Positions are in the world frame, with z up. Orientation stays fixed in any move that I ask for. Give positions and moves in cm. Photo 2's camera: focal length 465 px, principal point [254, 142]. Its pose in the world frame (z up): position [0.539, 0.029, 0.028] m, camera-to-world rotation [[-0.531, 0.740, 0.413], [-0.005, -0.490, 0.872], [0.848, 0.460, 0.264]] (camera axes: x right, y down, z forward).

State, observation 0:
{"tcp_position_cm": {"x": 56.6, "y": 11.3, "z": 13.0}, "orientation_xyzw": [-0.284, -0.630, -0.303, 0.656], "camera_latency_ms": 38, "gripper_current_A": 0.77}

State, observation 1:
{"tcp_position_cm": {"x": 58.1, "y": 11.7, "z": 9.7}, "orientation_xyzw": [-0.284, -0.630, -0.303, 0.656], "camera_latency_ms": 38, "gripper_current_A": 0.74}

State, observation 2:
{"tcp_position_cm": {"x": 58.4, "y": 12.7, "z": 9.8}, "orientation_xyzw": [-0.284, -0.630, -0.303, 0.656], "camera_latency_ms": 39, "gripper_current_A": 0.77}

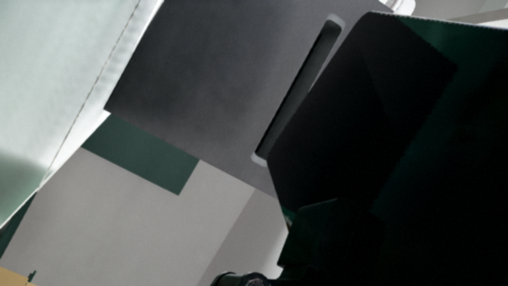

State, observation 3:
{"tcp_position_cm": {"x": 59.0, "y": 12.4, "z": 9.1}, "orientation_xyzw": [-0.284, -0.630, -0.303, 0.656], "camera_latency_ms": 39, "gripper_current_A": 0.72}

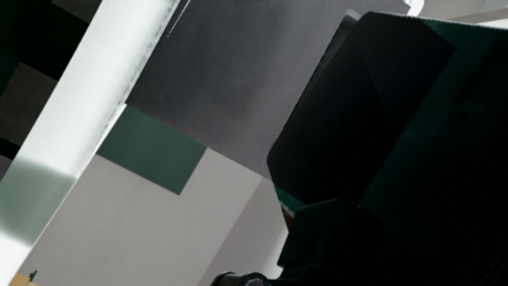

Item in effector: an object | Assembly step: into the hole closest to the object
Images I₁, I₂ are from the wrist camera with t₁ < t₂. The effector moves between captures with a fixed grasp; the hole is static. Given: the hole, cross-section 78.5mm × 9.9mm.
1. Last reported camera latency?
39 ms

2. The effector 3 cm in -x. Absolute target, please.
{"x": 56.0, "y": 12.4, "z": 9.1}
